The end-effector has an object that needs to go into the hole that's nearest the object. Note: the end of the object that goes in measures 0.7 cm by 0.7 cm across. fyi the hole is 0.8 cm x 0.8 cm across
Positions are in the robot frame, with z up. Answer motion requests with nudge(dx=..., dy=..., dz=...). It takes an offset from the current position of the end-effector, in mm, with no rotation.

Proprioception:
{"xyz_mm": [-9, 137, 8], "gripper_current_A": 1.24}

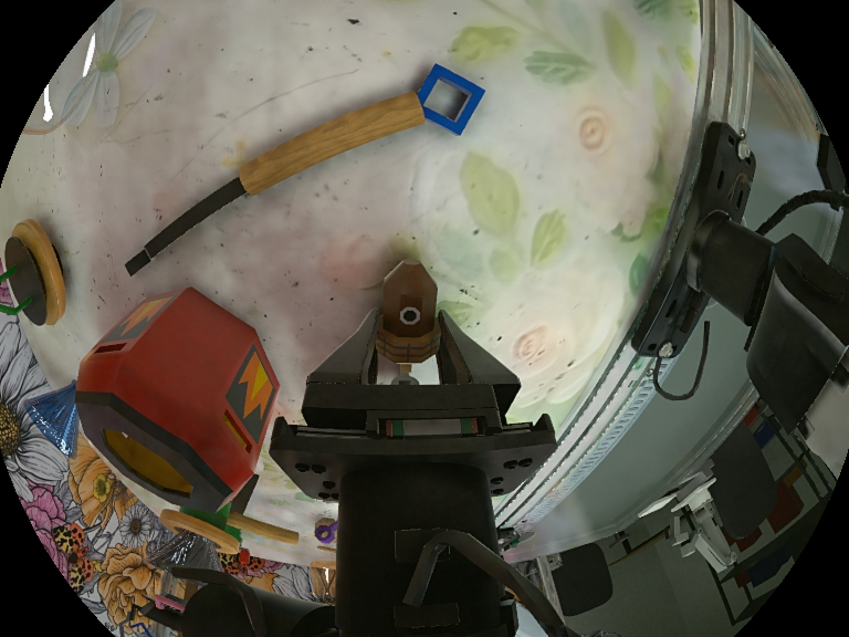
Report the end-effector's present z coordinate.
8
